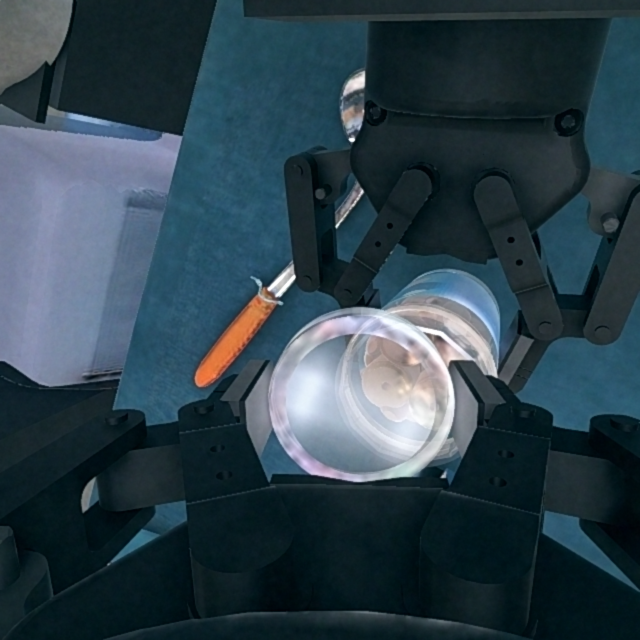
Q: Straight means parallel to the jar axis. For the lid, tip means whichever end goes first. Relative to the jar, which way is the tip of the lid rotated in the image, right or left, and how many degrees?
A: Left, 15 degrees
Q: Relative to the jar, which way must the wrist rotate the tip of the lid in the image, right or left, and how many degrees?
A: Right, 15 degrees
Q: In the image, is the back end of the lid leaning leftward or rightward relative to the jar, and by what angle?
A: Rightward, 15°
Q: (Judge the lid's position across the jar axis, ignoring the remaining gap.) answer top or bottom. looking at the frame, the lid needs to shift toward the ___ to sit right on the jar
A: bottom
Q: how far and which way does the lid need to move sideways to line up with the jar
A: 12.9 mm right
